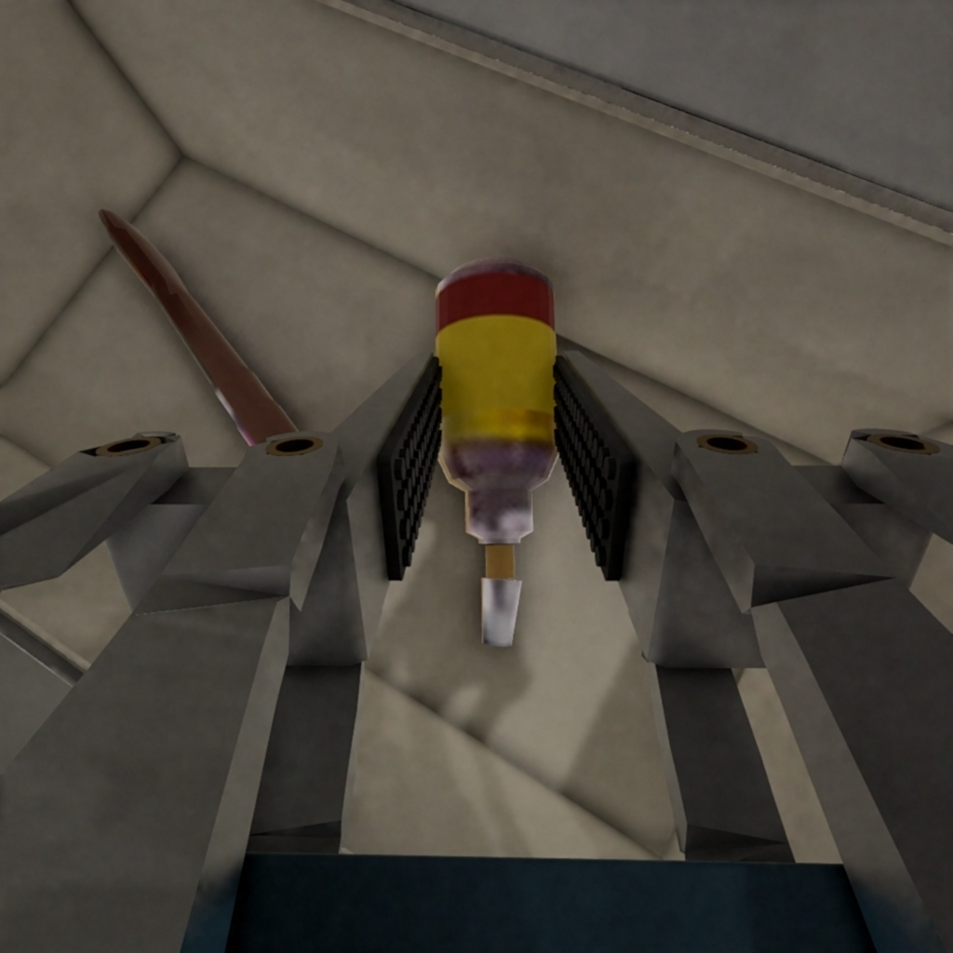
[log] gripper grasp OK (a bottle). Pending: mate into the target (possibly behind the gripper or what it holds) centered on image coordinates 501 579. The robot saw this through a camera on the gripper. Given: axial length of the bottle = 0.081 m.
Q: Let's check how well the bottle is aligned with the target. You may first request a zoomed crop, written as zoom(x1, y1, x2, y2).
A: zoom(430, 450, 580, 600)
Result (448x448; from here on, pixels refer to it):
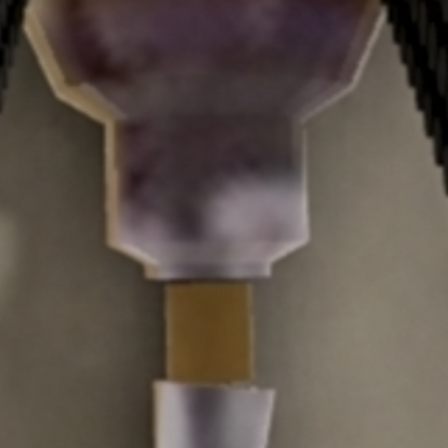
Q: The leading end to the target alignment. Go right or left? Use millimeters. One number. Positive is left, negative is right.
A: -0.3
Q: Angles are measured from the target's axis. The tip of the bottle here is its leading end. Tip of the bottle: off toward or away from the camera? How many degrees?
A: Away, 4°
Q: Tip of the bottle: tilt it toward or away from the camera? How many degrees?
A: Toward, 4°
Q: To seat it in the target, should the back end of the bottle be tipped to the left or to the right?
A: right
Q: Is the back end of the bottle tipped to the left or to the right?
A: left
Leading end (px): [210, 379]
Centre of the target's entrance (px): [214, 386]
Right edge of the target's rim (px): [263, 390]
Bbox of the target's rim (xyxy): [165, 381, 263, 390]
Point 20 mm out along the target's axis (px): [231, 163]
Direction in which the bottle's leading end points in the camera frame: [0.02, 0.99, -0.12]
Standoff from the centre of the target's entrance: 0.6 mm
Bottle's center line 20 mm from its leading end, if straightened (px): [228, 151]
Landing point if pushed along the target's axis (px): [210, 386]
